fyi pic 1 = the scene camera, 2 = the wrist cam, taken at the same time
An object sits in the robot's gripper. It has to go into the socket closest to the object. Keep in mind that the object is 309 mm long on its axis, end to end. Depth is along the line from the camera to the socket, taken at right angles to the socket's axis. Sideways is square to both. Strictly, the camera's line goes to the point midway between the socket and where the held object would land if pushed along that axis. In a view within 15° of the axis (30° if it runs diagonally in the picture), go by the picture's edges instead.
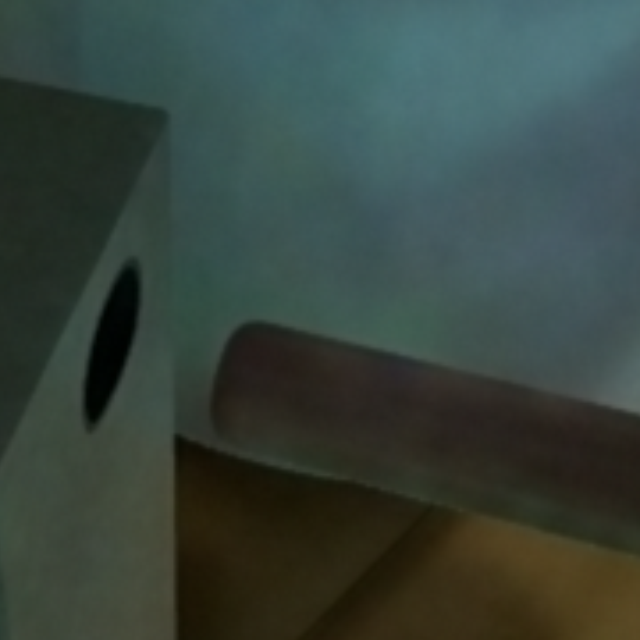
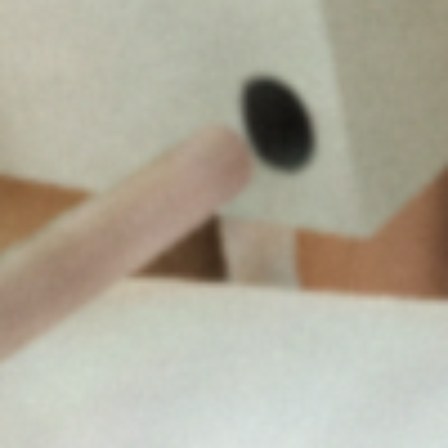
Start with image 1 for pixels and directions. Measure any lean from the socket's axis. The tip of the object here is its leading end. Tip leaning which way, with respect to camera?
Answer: Toward the camera.

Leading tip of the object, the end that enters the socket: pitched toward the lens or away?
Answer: Toward the lens

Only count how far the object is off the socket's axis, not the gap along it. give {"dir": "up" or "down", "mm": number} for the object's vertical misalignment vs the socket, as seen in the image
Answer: {"dir": "down", "mm": 0.6}
